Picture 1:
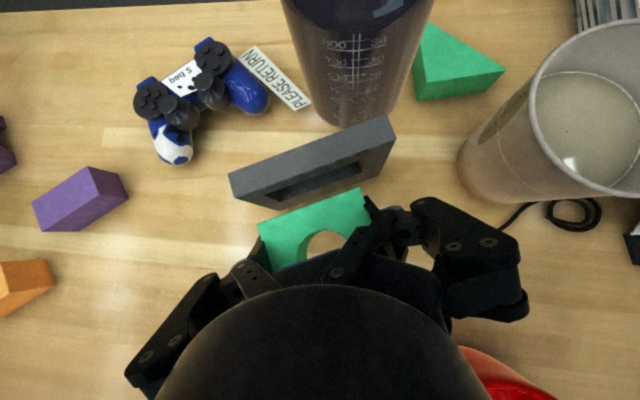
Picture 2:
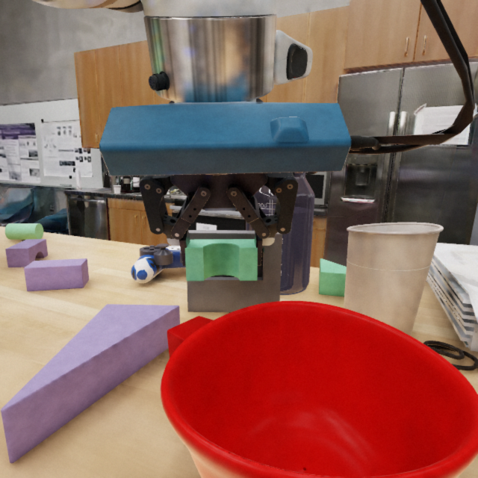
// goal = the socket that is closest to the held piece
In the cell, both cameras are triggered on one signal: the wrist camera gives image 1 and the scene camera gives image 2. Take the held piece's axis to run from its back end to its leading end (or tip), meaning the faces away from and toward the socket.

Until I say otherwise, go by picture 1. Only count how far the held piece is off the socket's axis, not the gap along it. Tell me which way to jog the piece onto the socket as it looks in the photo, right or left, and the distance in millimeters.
Right, 10.4 millimeters
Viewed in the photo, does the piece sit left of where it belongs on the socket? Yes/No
Yes
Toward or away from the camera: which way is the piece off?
Toward the camera
